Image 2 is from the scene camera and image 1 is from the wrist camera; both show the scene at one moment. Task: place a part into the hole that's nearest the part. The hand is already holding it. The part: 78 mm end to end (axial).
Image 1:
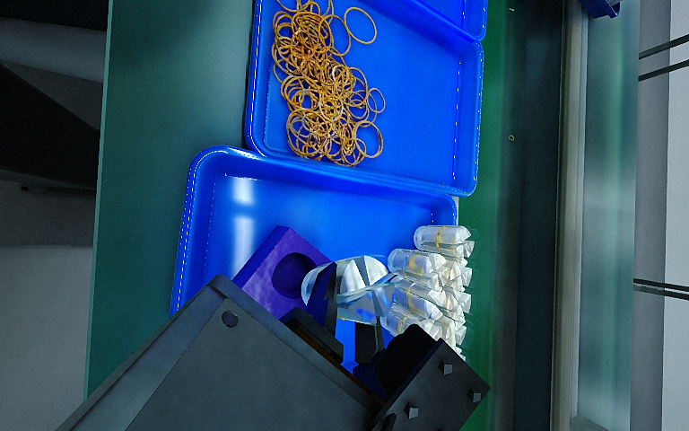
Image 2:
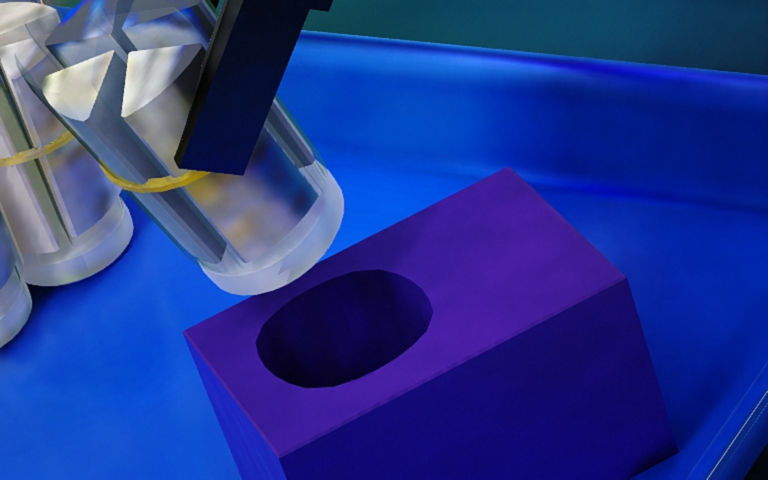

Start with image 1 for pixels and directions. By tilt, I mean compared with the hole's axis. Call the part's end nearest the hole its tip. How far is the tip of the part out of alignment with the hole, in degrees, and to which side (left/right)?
6 degrees, left

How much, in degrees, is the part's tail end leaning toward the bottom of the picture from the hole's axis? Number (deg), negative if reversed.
-15

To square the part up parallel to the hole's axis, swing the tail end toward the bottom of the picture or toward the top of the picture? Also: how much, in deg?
15 deg down

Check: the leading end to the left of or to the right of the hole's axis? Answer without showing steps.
right

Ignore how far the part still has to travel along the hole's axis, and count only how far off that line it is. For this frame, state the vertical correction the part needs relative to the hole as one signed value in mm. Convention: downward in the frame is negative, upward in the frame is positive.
+9.3 mm

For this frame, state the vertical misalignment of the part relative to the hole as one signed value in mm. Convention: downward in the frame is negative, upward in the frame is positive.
-9.3 mm
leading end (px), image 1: [320, 289]
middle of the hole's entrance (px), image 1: [295, 275]
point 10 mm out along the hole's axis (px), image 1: [298, 278]
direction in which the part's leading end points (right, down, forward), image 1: [-0.54, 0.25, 0.80]
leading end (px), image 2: [277, 234]
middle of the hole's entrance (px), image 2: [343, 327]
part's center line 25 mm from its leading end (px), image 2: [222, 167]
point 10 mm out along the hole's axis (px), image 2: [331, 293]
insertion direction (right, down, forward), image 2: [0.28, 0.79, 0.55]
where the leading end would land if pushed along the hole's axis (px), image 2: [300, 297]
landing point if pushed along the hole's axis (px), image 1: [312, 283]
